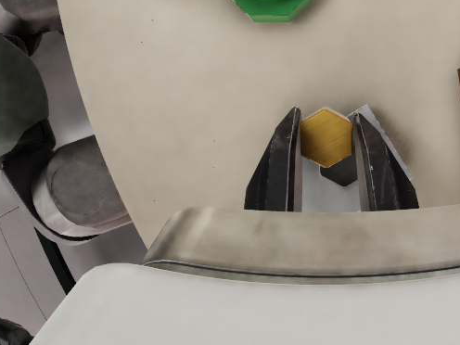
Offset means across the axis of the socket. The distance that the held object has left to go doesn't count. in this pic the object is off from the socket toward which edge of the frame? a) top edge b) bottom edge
a
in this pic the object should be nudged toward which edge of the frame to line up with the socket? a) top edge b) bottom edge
b
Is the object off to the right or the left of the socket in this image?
The left
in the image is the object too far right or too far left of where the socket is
too far left
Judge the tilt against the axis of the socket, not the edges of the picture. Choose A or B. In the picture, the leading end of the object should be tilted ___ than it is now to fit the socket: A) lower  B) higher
A
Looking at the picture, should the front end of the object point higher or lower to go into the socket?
lower
